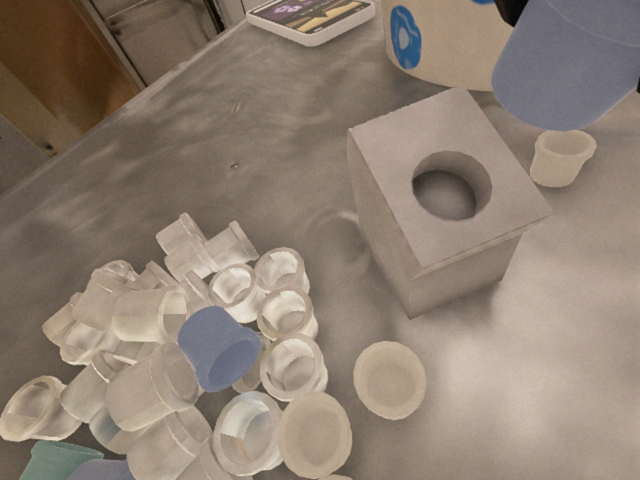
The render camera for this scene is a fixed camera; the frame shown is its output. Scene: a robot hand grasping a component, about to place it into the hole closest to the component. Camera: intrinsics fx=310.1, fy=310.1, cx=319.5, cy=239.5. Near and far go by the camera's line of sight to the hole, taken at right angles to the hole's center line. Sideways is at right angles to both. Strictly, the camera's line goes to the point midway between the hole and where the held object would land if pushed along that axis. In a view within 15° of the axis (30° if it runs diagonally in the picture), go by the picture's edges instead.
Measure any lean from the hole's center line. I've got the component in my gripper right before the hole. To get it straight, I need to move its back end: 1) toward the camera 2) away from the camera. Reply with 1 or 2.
1
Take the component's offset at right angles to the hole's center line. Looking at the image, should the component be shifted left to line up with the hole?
Yes
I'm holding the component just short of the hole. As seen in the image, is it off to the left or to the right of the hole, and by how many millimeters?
To the right, 3.6 mm
